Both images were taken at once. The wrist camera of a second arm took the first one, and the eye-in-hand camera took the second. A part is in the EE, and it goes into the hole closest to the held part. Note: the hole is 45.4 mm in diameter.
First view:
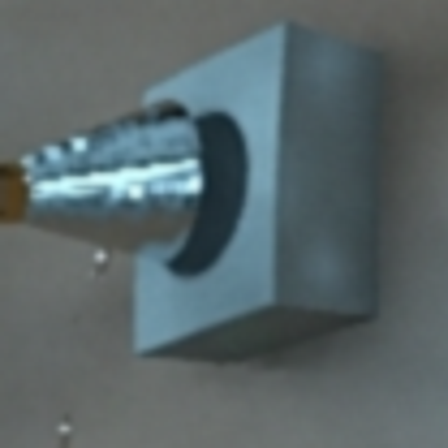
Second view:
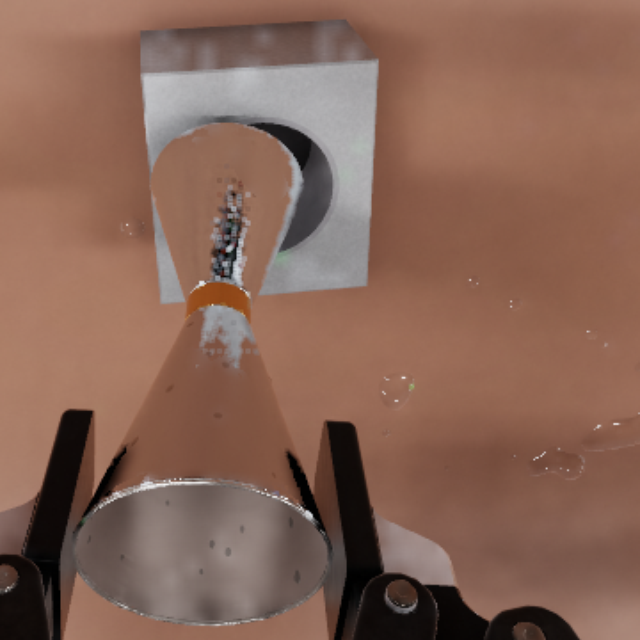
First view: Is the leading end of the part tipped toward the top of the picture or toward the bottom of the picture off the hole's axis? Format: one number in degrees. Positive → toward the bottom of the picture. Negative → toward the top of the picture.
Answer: -11.0
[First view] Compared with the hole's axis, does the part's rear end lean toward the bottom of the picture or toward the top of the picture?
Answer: down
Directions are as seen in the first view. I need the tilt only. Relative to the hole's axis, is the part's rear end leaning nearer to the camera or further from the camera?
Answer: further
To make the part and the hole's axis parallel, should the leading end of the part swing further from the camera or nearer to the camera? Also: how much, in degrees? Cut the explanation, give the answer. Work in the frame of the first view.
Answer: 4.7° further
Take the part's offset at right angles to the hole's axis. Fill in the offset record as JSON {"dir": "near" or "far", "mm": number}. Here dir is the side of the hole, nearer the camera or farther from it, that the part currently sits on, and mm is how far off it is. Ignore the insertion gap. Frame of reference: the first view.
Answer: {"dir": "far", "mm": 11.7}
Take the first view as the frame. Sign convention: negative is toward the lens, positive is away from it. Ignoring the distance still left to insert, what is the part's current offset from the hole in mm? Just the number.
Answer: 11.7
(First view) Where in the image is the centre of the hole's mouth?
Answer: [199, 194]
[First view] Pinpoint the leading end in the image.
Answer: [164, 180]
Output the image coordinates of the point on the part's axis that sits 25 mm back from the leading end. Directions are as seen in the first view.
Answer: [92, 185]
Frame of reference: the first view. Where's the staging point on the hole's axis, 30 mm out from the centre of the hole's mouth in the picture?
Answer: [121, 179]
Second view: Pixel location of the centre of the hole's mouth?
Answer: [259, 192]
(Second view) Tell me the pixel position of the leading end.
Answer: [227, 187]
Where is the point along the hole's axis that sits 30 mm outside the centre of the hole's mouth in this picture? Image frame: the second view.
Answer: [274, 242]
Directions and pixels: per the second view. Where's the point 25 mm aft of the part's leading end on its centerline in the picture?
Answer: [223, 241]
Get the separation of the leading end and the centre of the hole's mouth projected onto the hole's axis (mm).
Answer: 6.2
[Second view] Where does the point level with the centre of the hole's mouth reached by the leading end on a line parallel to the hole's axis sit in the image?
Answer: [224, 177]
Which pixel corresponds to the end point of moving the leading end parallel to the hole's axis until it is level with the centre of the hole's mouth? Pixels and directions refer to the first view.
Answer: [179, 183]
